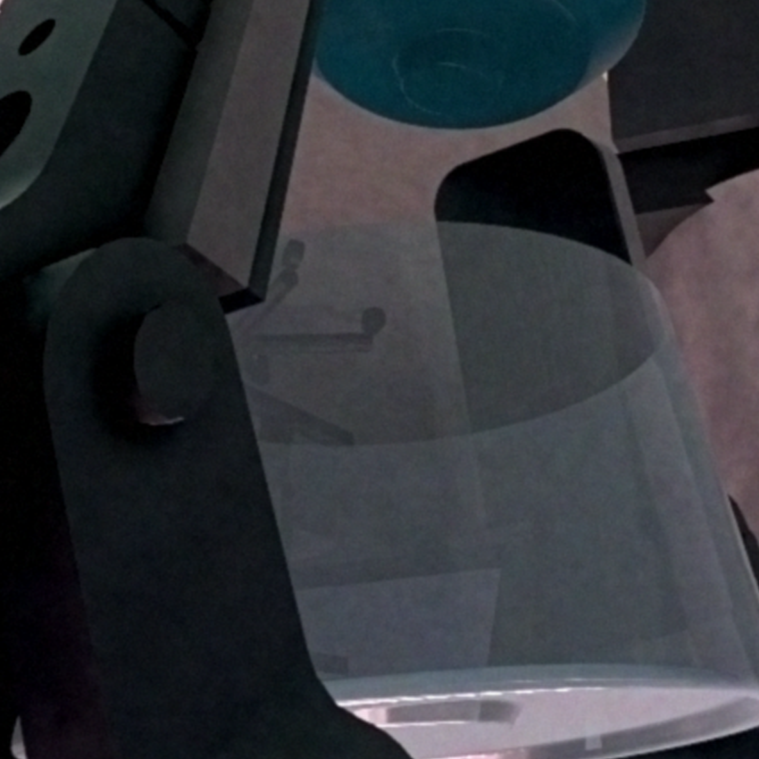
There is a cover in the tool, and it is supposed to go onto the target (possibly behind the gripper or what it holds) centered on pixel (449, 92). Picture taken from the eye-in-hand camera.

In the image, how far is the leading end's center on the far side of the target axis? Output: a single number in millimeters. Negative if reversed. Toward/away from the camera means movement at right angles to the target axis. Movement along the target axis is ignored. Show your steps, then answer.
Leading end at [387, 354], target at [449, 92]
Gap along the axis ≈ 27.9 mm
Pushed straight on, it lands at [408, 75]
Its miss has a component of 14.2 px towards the camera
Scale that way ≈ 5.35 px/mm
Offset = 14.2 / 5.35 = 2.7 mm
Answer: -2.7
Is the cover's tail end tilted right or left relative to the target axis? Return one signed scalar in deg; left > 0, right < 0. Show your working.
Leading end at [387, 354]
20 mm back along its center line: [391, 641]
If it were straight, that would be at [364, 642]
The difference has a component of 26.8 px right
At about 14.08 px/mm, that's 26.8 / 14.08 = 1.9 mm
Its tail end leans asin(1.9 / 20) = 5° that way, so its leading end points left
Answer: -5
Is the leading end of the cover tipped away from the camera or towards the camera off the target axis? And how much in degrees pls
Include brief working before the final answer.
If it were straight, the cover would be seen about 71° from end-on
It's seen about 70° from end-on
Its tail end leans 71 - 70 = 1° towards the camera, so its leading end points away from the camera
Answer: Away, 1 degree
